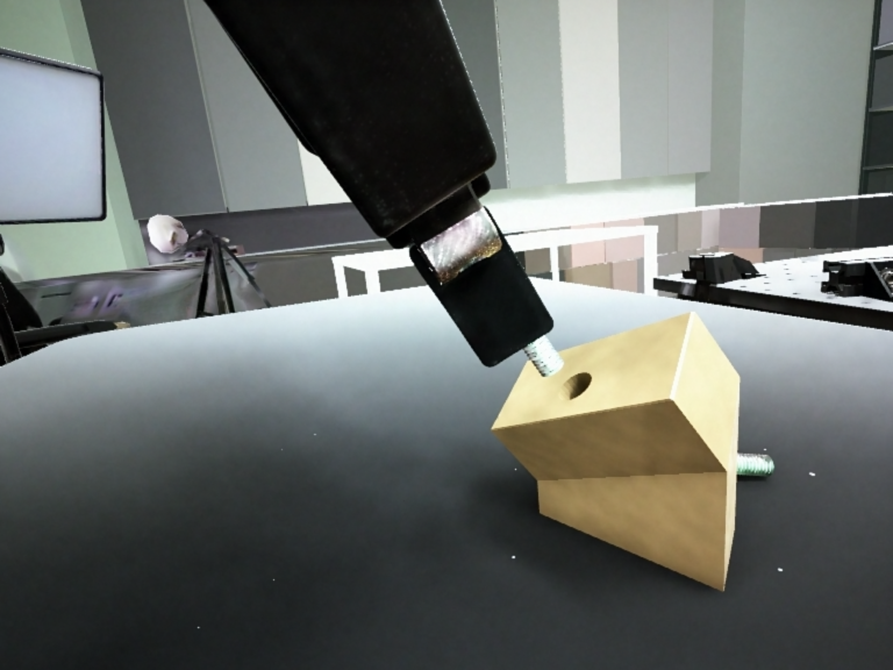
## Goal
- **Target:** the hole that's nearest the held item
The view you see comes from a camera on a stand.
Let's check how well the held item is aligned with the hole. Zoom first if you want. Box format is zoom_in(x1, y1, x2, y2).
zoom_in(500, 310, 620, 430)
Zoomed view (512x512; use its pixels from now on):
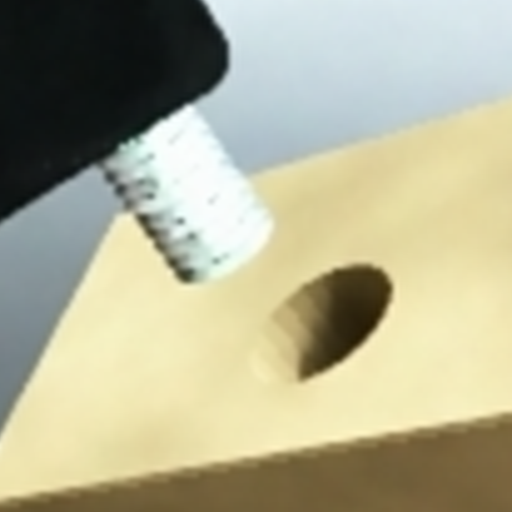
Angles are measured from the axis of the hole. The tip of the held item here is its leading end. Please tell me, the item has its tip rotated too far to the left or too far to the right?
Too far to the left.
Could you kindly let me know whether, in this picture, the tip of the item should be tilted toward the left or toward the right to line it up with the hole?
The tip should be tilted toward the right.
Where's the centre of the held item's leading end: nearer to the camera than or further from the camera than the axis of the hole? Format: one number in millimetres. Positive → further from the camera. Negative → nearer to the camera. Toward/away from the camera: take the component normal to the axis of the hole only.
-1
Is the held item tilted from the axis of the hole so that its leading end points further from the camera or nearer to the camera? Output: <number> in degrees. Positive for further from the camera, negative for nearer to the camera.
-2
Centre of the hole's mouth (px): (320, 323)
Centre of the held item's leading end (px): (222, 246)
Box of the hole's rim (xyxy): [250, 264, 392, 384]
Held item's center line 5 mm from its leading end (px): (182, 189)
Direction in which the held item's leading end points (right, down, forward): [0.59, 0.77, 0.25]
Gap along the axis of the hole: 10 mm
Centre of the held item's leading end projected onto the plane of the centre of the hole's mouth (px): (304, 344)
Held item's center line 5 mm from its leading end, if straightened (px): (178, 193)
